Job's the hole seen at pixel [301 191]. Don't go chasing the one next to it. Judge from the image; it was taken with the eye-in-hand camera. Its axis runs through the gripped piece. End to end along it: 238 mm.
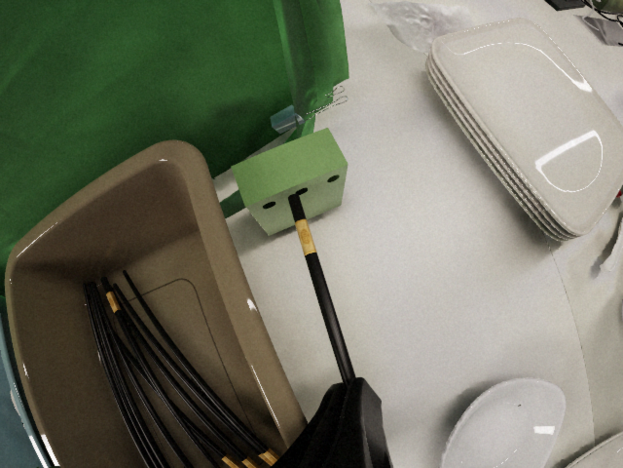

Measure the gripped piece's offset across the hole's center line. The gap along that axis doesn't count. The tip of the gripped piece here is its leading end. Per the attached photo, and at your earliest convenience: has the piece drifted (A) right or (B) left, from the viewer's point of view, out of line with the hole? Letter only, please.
B
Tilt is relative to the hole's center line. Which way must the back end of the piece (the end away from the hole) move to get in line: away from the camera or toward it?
Away from the camera
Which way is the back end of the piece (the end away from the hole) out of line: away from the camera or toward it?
Toward it
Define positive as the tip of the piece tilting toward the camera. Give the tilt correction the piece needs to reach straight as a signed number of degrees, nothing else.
8
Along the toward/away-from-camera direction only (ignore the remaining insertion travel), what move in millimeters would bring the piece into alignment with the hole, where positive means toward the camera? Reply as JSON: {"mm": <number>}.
{"mm": -9.0}
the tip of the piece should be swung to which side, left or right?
left
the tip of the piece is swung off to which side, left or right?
right
